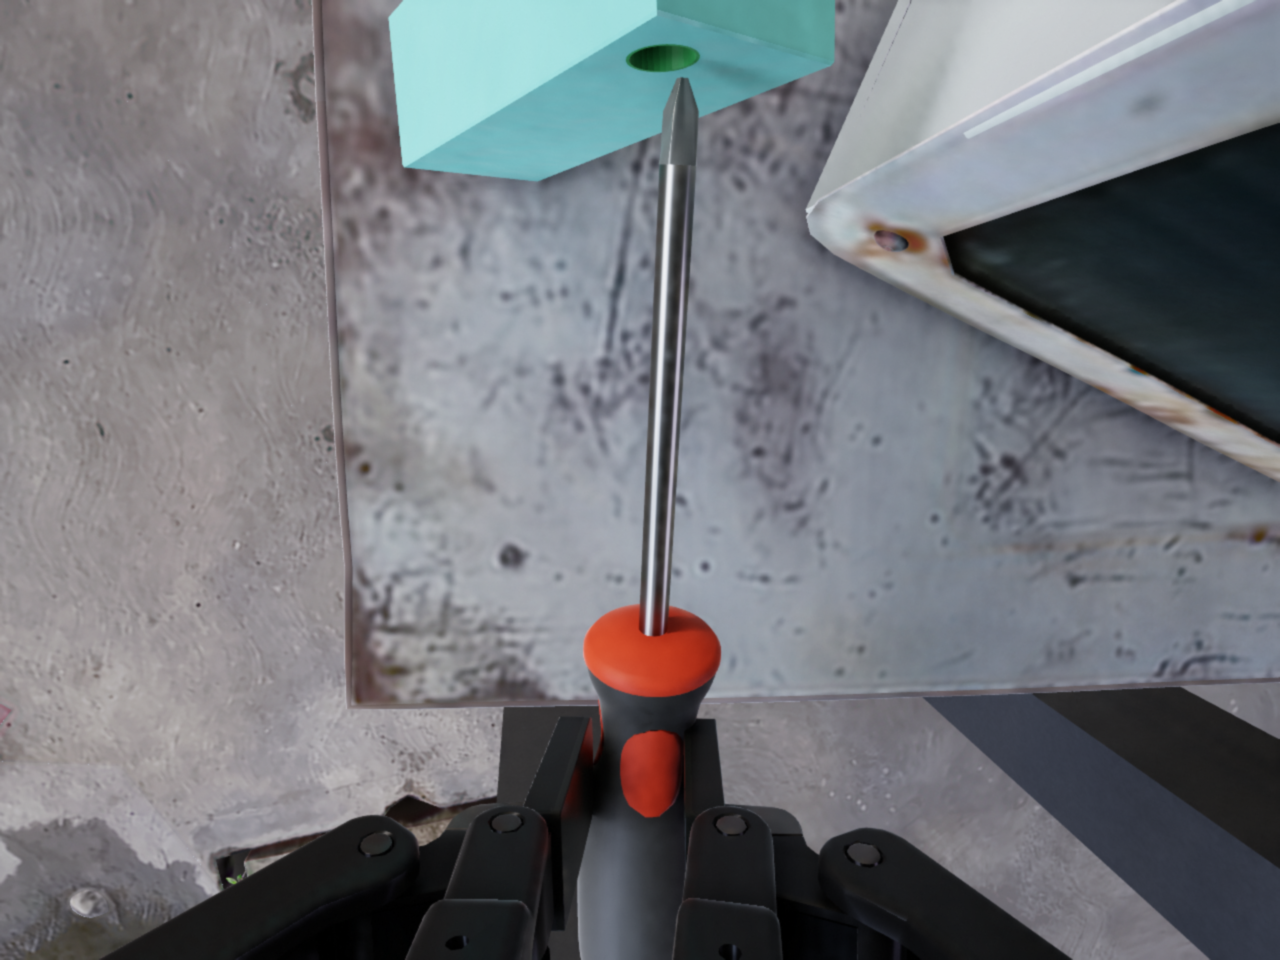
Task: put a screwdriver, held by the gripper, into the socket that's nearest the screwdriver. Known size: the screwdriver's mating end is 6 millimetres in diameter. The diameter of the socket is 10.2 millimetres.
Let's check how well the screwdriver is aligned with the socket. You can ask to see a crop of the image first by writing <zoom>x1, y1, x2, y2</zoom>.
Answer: <zoom>550, 0, 810, 260</zoom>
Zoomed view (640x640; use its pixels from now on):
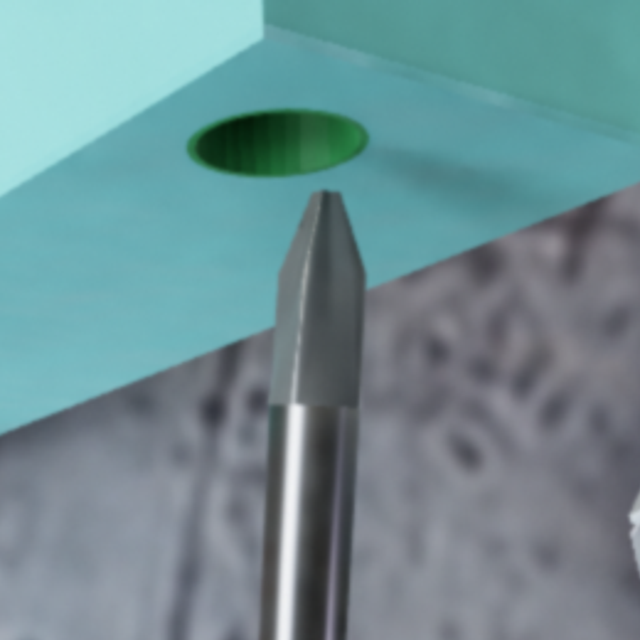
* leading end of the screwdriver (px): [326, 191]
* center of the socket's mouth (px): [277, 144]
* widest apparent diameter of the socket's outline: 166 px
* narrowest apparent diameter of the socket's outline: 62 px
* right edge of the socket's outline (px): [360, 139]
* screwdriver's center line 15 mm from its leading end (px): [312, 458]
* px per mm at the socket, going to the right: 16.4
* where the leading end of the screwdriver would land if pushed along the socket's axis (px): [324, 132]
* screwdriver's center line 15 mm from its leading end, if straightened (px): [333, 453]
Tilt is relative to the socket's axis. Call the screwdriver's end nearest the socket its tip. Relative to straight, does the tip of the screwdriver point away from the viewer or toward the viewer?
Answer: toward
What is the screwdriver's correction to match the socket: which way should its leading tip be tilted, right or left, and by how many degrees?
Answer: Left, 5 degrees
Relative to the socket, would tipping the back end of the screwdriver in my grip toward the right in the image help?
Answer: Yes
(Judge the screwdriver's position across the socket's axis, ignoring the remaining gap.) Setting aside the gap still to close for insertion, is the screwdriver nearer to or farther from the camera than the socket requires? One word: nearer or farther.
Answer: nearer
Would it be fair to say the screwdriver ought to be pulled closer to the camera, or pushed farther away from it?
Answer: pushed
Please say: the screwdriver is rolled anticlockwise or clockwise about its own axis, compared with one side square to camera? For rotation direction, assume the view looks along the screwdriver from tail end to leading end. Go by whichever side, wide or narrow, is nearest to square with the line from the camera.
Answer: clockwise
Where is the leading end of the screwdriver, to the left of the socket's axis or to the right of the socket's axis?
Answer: right
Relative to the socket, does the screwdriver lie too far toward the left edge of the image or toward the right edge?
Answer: It lies too far toward the right edge.
